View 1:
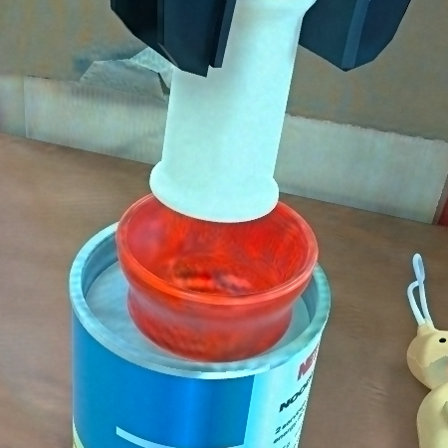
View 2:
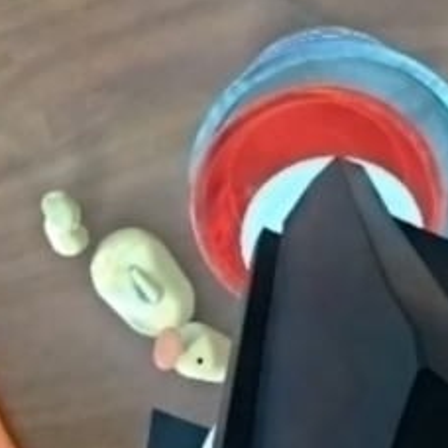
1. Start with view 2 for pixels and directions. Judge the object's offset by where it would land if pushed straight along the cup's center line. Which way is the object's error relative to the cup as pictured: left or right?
Right

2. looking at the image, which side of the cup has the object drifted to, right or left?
right

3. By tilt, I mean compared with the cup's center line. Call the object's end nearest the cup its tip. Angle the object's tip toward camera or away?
away

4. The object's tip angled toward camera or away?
toward
